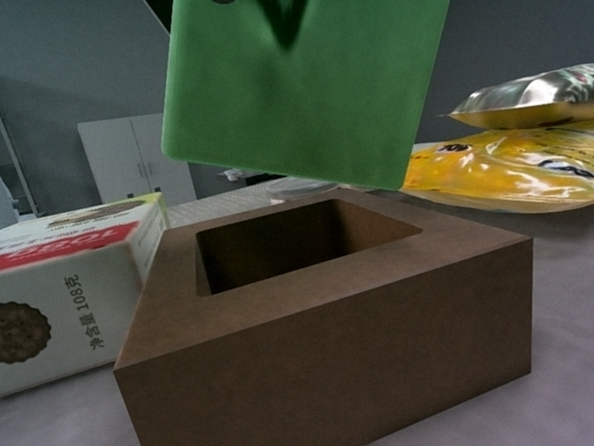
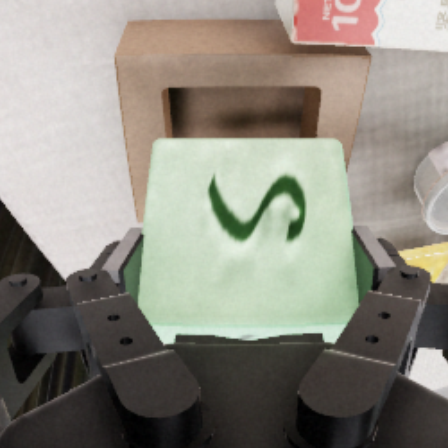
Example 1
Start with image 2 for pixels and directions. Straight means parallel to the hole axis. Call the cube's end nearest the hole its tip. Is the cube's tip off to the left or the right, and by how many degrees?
The right, 6°
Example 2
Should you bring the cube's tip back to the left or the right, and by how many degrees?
The left, 6°
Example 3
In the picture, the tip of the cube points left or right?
right
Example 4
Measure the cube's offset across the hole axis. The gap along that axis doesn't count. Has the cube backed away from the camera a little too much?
No
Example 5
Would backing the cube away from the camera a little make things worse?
No
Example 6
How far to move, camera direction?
3 mm away from the camera.
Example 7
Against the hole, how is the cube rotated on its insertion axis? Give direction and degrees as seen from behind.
Anticlockwise 3°
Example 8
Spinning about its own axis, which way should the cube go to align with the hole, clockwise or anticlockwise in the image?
It should go clockwise.
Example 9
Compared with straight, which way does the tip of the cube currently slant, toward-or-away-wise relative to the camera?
Toward the camera
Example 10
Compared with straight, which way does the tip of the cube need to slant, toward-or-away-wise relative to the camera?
Away from the camera
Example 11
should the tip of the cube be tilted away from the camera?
yes
